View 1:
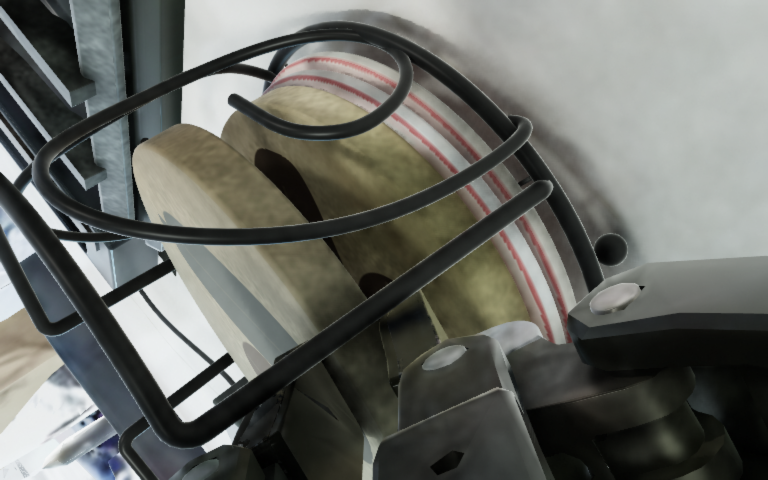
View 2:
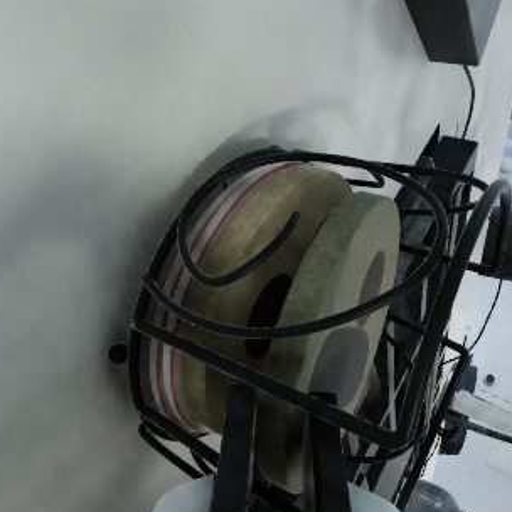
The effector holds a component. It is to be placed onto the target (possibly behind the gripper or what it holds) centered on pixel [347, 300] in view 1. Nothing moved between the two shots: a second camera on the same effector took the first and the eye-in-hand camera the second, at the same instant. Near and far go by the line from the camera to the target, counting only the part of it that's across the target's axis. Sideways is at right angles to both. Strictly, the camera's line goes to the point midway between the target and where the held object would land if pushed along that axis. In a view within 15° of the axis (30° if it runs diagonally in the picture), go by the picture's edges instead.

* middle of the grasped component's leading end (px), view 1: (299, 323)
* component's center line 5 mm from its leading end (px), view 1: (280, 336)
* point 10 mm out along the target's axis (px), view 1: (314, 325)
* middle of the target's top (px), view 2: (297, 307)
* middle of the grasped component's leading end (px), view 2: (327, 333)
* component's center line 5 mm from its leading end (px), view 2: (341, 338)
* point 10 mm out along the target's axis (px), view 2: (322, 317)
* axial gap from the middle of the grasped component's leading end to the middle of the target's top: 14 mm
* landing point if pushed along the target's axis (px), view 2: (293, 318)
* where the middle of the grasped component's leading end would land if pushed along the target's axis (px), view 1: (345, 288)
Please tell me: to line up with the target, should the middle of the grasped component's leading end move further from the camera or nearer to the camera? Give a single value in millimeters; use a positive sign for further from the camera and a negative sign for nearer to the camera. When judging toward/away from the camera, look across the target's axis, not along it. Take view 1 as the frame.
+4
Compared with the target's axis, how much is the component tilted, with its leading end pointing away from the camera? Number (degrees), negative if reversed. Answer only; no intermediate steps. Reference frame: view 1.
-5.1
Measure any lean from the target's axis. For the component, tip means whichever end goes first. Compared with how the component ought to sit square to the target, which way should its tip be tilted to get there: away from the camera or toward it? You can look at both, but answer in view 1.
Away from the camera
